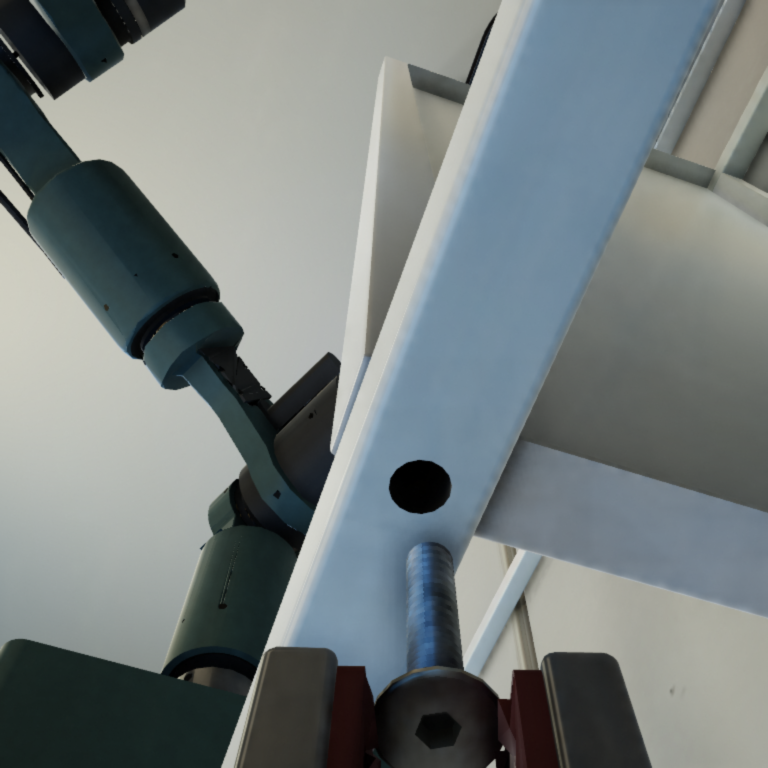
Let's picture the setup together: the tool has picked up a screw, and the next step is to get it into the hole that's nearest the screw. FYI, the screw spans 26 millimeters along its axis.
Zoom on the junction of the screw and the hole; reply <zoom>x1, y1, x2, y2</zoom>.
<zoom>180, 348, 600, 768</zoom>
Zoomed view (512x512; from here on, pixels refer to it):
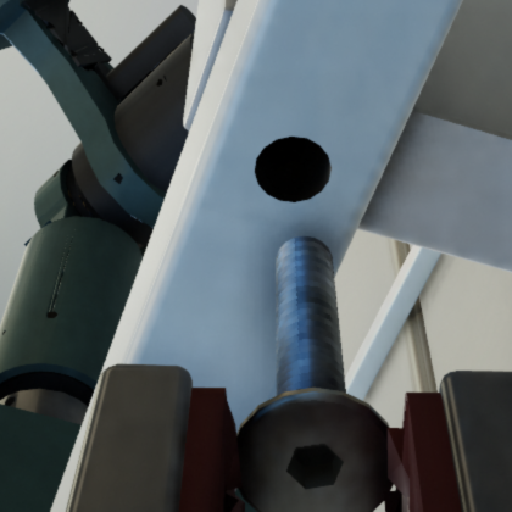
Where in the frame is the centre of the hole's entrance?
(293, 169)
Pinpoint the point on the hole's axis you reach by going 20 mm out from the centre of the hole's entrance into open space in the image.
(302, 325)
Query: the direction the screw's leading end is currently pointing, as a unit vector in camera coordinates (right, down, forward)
[0.02, -0.31, 0.95]
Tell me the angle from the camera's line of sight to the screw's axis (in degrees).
29
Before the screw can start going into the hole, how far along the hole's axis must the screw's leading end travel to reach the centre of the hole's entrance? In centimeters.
0.24 cm
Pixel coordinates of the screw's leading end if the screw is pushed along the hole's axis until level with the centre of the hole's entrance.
(302, 241)
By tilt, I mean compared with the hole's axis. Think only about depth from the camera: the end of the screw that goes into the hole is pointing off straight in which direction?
Away from the camera
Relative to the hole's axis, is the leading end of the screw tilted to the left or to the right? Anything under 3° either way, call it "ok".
ok
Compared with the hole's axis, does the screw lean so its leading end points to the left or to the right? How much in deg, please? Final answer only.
1° right
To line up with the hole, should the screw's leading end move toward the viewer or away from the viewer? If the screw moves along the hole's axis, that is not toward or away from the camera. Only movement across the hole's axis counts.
Toward
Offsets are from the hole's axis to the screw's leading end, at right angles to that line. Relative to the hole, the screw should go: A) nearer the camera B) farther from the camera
A
